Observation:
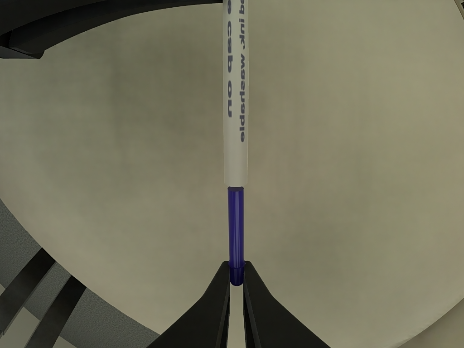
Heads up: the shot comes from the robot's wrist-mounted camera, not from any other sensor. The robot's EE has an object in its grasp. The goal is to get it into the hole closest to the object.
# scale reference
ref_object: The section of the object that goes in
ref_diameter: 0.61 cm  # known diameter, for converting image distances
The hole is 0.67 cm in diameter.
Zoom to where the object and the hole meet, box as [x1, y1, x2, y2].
[170, 160, 270, 260]
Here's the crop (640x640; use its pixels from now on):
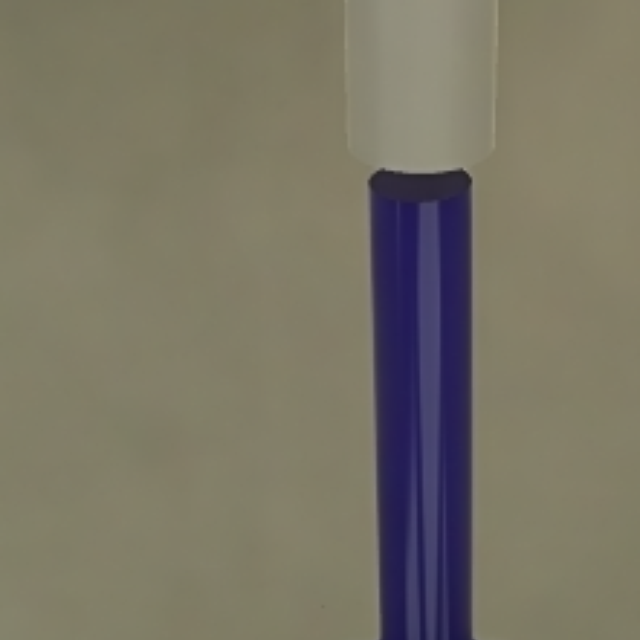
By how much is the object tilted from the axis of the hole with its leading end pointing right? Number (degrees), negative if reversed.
-0.9
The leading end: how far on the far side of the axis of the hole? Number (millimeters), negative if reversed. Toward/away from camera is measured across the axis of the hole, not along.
2
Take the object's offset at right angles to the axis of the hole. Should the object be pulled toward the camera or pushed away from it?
pulled
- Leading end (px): [420, 181]
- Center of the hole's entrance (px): [420, 143]
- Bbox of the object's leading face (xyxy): [367, 161, 472, 202]
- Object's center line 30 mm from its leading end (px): [425, 588]
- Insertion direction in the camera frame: [-0.01, -0.94, -0.34]
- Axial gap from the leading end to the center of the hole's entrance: 3 mm
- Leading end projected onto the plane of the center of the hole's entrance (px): [420, 131]
